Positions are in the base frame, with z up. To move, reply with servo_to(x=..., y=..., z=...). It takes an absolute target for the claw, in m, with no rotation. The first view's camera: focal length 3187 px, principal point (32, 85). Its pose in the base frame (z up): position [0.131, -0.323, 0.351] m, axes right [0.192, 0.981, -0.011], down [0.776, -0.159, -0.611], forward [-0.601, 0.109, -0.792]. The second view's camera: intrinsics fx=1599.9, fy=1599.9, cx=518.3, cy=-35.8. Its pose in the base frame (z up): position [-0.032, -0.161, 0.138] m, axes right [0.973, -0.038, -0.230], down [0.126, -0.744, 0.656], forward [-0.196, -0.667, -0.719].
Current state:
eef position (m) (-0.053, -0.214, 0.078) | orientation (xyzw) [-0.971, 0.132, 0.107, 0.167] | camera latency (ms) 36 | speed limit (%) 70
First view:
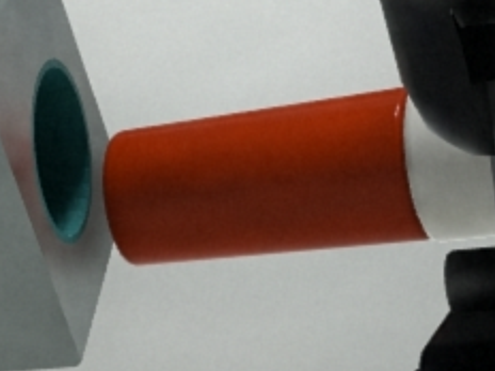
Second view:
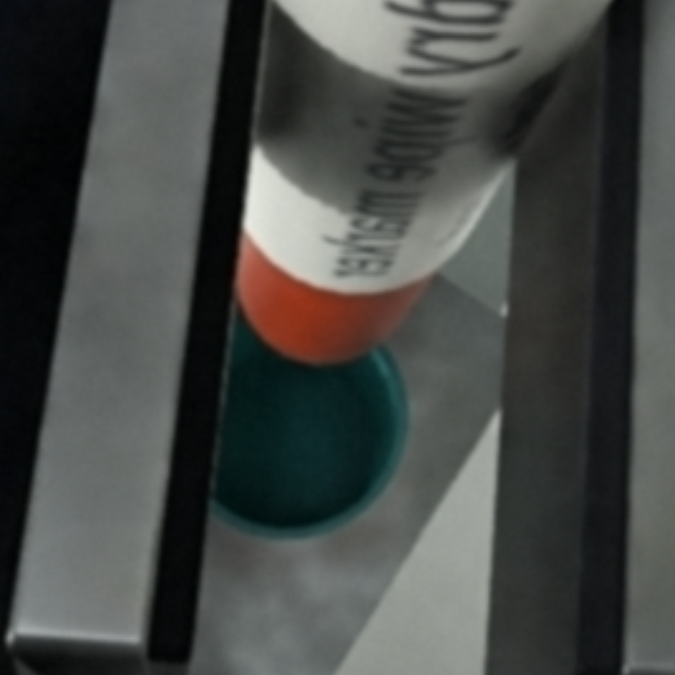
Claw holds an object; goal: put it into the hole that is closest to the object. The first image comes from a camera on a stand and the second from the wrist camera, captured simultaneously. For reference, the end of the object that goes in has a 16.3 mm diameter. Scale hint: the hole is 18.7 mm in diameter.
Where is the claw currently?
(-0.053, -0.214, 0.078)

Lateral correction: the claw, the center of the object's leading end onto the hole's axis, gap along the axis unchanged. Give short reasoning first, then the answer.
Now at (-0.053, -0.214, 0.078)
Move by (0.000, -0.004, 0.011)
x: -0.053 + 0.000 = -0.053
y: -0.214 - 0.004 = -0.218
z: 0.078 + 0.011 = 0.089
Answer: servo_to(x=-0.053, y=-0.218, z=0.089)

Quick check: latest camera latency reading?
36 ms
